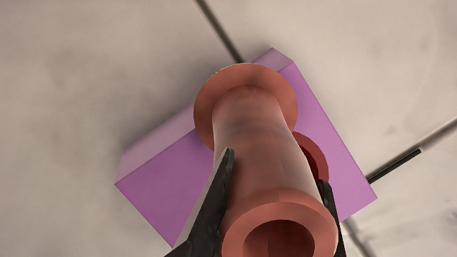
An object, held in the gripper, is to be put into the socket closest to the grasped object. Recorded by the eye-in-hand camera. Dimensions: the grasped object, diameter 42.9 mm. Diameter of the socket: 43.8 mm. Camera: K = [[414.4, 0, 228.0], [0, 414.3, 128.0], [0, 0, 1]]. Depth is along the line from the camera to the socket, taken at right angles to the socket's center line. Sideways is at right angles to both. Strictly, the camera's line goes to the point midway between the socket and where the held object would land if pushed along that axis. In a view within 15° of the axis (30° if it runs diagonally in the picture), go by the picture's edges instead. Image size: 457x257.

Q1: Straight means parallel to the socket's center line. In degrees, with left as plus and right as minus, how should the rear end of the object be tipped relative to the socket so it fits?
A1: -6°
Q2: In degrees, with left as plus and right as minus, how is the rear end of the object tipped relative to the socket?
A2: +6°
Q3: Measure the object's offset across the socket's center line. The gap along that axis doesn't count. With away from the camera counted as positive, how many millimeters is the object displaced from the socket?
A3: -41 mm
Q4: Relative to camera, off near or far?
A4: Near
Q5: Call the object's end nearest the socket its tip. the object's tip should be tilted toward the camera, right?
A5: no
